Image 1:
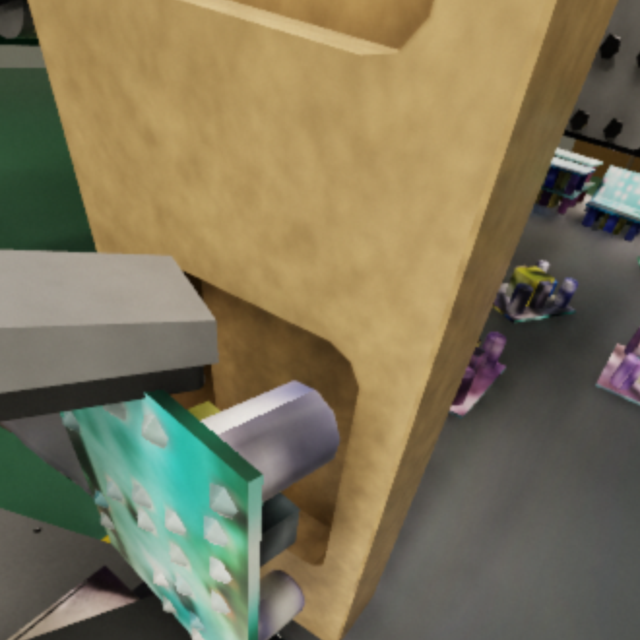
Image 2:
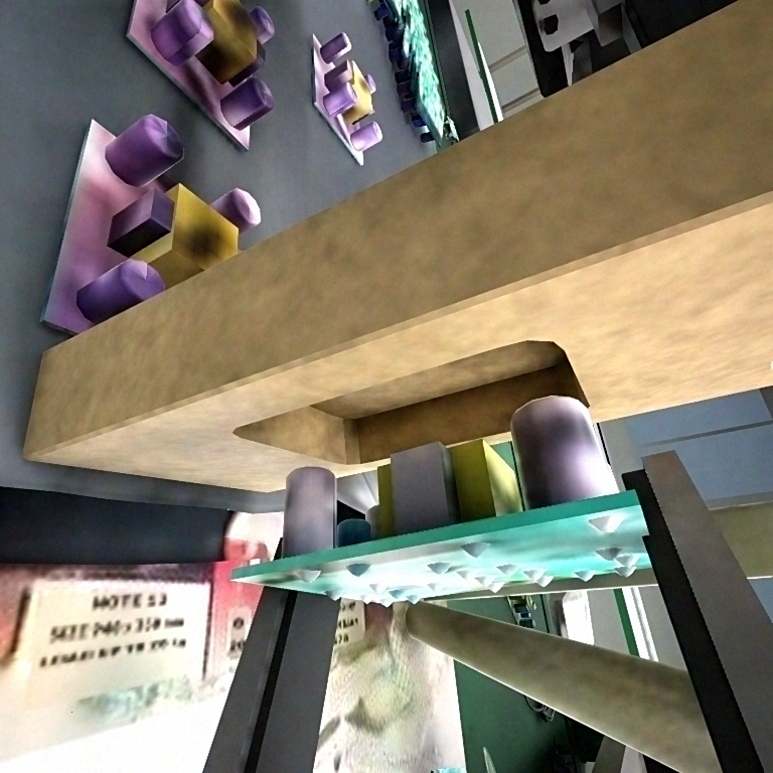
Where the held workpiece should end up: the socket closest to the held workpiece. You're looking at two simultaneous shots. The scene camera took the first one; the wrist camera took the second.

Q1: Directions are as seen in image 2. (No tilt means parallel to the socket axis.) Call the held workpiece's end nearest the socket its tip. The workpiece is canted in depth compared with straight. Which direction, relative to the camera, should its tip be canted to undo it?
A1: Toward the camera
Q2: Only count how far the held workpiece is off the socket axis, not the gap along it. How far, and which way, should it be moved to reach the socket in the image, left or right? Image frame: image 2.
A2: 4.3 mm left
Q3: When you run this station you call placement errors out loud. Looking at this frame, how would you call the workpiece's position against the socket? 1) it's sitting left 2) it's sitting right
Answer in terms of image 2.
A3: 2
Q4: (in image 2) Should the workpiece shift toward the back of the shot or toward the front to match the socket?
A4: Toward the front
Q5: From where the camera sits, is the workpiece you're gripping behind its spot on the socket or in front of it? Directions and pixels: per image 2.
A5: Behind
